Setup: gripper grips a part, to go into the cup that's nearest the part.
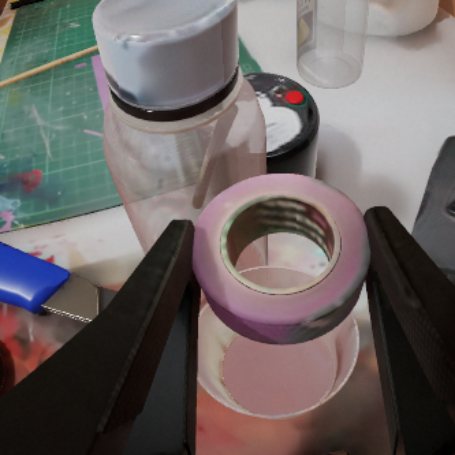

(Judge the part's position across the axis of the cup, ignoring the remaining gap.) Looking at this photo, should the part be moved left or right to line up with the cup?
It should be moved left.
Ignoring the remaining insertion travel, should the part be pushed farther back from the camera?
No.
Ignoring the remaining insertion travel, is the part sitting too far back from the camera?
Yes.
